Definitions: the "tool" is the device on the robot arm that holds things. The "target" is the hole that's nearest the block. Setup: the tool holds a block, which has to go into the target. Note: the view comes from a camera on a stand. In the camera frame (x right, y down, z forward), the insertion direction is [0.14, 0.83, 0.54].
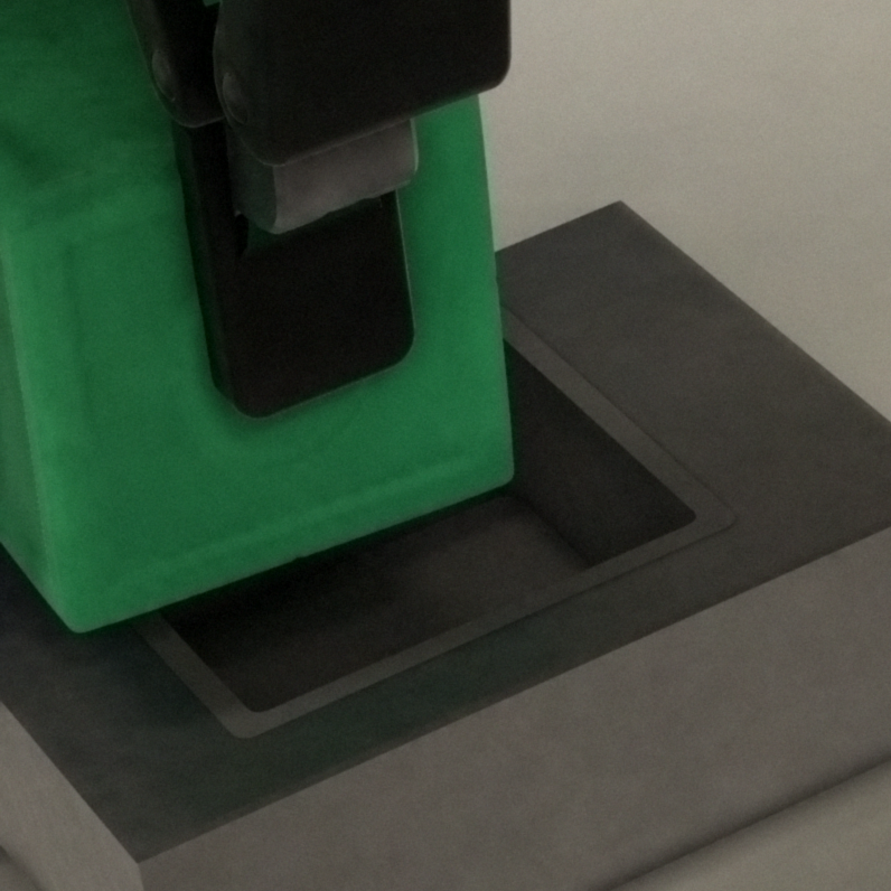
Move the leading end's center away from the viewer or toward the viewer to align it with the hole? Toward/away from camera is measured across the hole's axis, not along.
away
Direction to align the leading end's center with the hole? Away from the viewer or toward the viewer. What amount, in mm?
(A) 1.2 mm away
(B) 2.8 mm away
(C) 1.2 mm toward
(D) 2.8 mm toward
A
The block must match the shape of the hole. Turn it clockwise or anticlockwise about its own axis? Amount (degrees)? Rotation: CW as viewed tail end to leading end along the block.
anticlockwise, 1.7°
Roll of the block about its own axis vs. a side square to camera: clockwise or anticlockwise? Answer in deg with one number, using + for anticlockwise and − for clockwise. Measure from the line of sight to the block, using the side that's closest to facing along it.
+18.8
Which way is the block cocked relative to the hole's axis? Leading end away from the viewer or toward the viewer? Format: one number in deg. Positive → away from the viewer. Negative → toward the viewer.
+0.8
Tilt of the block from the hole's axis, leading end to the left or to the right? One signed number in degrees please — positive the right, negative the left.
-3.9
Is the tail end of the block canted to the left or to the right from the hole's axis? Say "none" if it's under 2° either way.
right
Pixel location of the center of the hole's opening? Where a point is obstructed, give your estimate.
(370, 505)
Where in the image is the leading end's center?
(204, 450)
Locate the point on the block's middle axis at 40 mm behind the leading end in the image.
(159, 147)
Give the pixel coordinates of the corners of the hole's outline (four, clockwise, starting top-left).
(48, 492), (476, 314), (704, 518), (252, 717)
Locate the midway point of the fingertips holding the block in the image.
(204, 293)
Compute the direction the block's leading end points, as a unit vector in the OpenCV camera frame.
[0.07, 0.84, 0.54]
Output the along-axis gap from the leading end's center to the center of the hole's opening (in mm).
12.9 mm
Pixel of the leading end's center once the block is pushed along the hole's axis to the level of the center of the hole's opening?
(225, 542)
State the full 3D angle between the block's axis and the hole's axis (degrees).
4.0°
